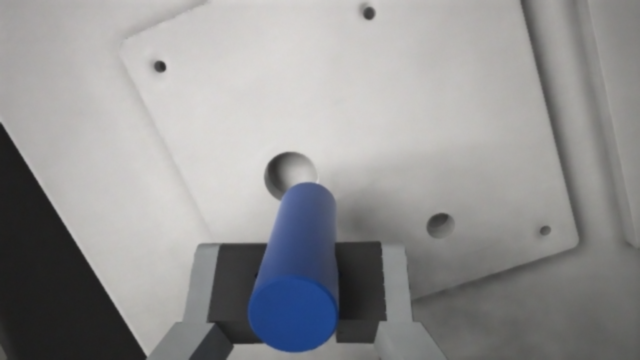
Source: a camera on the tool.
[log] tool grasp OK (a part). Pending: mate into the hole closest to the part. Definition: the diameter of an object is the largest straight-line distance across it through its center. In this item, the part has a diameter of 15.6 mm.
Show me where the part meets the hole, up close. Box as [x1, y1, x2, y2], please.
[170, 100, 420, 350]
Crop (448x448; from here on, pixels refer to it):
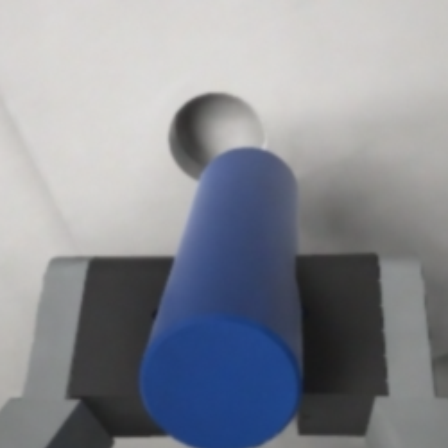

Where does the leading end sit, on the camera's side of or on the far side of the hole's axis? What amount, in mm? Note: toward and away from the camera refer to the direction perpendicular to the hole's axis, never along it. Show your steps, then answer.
Leading end at (248, 194), hole at (217, 140)
Gap along the axis ≈ 16.9 mm
Pushed straight in, it lands at (253, 157)
Its miss has a component of 9.9 px away from the camera
Scale that way ≈ 5.48 px/mm
Offset = 9.9 / 5.48 = 1.8 mm
So: Far side, 1.8 mm
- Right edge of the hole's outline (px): (265, 150)
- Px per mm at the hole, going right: 5.8
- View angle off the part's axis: 22°
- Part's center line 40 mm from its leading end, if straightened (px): (228, 336)
